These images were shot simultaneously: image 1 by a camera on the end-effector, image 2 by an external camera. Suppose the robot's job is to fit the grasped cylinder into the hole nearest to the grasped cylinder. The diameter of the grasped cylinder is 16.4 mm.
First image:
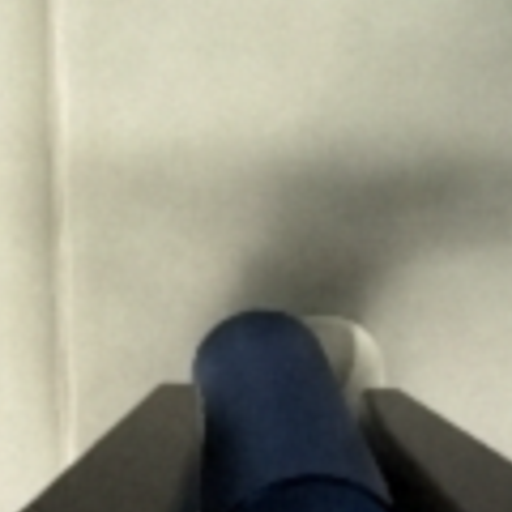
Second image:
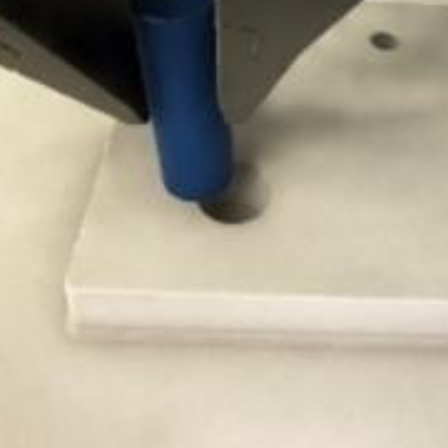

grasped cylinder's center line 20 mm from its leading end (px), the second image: (190, 107)
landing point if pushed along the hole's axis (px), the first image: (255, 367)
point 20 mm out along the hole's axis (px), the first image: (359, 432)
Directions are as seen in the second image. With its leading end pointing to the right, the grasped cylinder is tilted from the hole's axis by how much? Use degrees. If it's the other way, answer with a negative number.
+5
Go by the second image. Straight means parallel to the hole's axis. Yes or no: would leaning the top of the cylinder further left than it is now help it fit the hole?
no
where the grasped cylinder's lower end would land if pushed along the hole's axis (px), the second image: (198, 181)
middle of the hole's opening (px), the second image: (233, 190)
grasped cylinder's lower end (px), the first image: (259, 374)
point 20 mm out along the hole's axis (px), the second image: (237, 124)
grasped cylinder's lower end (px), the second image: (198, 171)
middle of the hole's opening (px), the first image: (318, 381)
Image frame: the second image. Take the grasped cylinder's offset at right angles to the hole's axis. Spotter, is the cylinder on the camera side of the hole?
No
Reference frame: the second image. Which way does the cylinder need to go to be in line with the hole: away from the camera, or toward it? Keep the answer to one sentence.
It needs to go toward the camera.
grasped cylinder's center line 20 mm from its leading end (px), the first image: (275, 435)
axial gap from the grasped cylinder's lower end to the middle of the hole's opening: 3.2 mm
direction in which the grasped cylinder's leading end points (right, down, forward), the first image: [0.00, -0.21, 0.98]
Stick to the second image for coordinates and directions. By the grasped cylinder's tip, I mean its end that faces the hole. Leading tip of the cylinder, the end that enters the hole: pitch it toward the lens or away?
Toward the lens
